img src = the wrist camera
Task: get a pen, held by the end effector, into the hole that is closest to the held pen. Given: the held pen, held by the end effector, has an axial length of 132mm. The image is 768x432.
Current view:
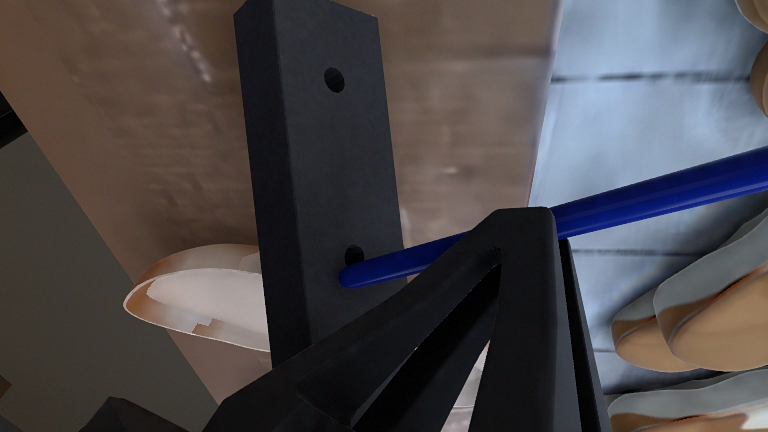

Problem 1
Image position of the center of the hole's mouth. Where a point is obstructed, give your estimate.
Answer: (354, 257)
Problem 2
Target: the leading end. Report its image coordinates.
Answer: (344, 278)
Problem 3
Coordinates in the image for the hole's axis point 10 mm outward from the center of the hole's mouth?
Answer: (374, 257)
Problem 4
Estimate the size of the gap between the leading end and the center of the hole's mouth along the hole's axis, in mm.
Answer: 3.2 mm
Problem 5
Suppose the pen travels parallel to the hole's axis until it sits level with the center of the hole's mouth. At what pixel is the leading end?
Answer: (338, 278)
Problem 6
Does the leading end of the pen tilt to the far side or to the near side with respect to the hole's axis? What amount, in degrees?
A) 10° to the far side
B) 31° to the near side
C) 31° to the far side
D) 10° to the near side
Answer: D
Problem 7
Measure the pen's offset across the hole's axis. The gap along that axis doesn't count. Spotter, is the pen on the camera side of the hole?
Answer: Yes
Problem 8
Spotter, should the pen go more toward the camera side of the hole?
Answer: No
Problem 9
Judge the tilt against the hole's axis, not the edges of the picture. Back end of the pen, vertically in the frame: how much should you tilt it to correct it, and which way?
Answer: 12°, down
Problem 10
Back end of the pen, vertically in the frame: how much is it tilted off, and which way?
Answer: 12°, up
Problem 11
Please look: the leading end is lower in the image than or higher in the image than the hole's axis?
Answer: lower
